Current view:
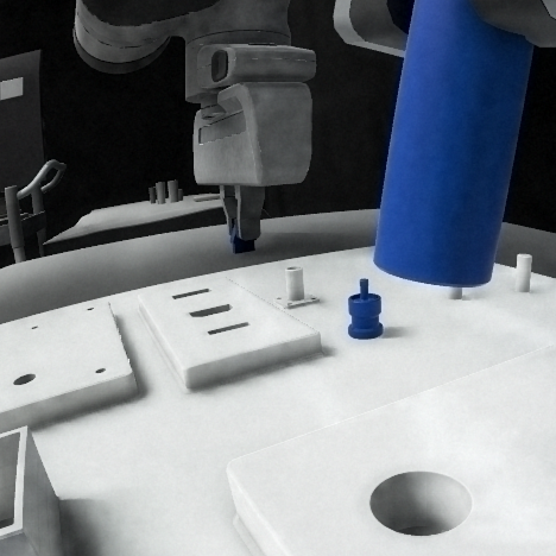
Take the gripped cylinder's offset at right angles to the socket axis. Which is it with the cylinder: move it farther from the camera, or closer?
Move it closer to the camera, 2 mm.
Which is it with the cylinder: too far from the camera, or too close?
Too far from the camera, 2 mm.
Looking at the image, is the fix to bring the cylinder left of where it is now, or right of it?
The fix is to bring it left.
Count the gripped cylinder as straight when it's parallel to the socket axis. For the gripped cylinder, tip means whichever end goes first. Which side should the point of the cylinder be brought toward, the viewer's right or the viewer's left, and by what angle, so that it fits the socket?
The viewer's right, 8°
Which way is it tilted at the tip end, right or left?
left
